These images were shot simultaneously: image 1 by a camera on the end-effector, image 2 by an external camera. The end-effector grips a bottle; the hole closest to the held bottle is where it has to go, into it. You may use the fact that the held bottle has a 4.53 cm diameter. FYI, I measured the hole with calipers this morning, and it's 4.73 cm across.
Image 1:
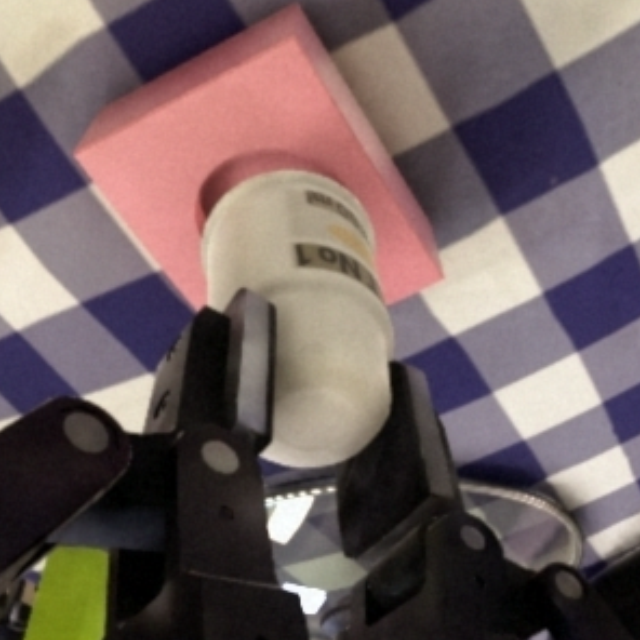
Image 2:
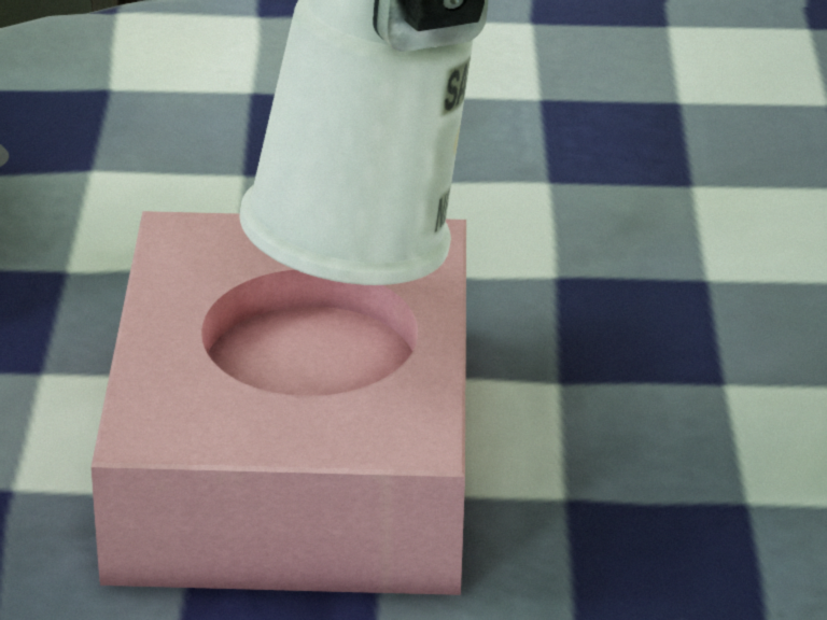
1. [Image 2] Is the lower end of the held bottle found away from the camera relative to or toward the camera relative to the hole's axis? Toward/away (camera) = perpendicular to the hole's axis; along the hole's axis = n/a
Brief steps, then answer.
Image 2: leading end at (344, 233), hole at (309, 330)
Image 1: leading end at (288, 249), hole at (273, 218)
Let g be the gap along the axis, d the offset away from image 2's camera, and s the offset to the right in image 2
s ≈ 7.4 mm
In image 2 it looks 20.6 mm out along the axis: 0.81 g + 0.59 d - 0.01 s = 20.6
In image 1 it looks 8.0 mm out along the axis: 0.55 g - 0.65 d - 0.51 s = 8.0
Solving: g = 24.0 mm, d = 2.2 mm
=> Away

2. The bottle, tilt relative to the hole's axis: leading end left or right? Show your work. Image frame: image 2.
Leading end at (344, 233)
30 mm back along its center line: (368, 107)
If it were straight, that would be at (344, 112)
The difference has a component of 24.3 px right
At about 4.82 px/mm, that's 24.3 / 4.82 = 5.0 mm
Its back end leans asin(5.0 / 30) = 10° that way, so its leading end points left
=> Left

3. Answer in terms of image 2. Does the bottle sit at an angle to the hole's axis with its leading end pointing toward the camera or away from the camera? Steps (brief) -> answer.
If it were straight, the bottle would be seen about 56° from end-on
It's seen about 63° from end-on
Its back end leans 63 - 56 = 7° away from the camera, so its leading end points toward the camera
=> Toward
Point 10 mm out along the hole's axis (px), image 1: (272, 237)
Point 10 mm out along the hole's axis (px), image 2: (309, 292)
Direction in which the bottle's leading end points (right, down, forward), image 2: [-0.18, 0.86, 0.48]
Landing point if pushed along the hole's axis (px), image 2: (343, 323)
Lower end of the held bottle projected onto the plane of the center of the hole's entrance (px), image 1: (290, 201)

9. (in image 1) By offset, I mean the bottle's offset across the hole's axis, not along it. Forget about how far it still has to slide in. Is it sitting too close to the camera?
Yes

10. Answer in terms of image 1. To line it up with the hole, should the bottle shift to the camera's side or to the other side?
the other side
